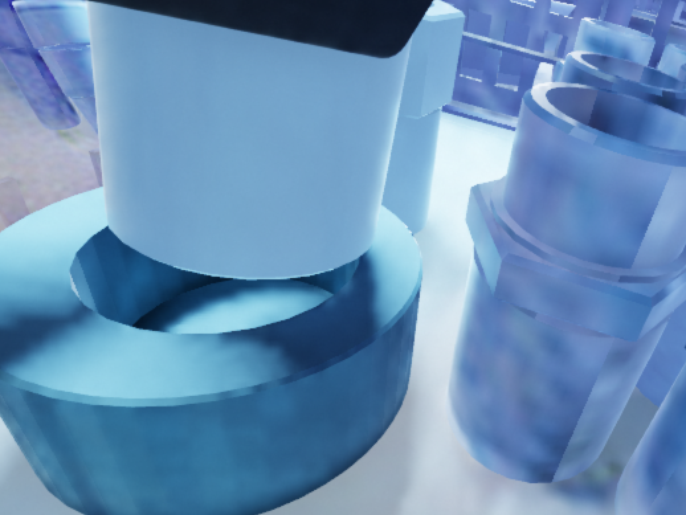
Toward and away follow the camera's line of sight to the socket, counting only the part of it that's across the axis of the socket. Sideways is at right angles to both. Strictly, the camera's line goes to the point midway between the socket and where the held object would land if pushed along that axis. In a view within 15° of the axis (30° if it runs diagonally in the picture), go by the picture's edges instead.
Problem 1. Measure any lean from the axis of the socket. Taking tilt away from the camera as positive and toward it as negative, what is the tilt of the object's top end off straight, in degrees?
+3°
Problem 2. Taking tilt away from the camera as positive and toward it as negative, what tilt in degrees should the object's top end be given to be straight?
-3°
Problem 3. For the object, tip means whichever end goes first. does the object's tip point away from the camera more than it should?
no
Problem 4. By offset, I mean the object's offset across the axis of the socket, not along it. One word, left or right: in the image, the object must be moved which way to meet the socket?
left
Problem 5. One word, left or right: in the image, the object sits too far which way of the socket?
right
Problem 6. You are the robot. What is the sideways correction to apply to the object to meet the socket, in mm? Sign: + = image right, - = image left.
-3 mm
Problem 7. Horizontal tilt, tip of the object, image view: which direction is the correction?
Right
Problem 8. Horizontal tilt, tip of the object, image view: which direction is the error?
Left
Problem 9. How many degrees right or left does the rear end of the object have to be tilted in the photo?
8° left.
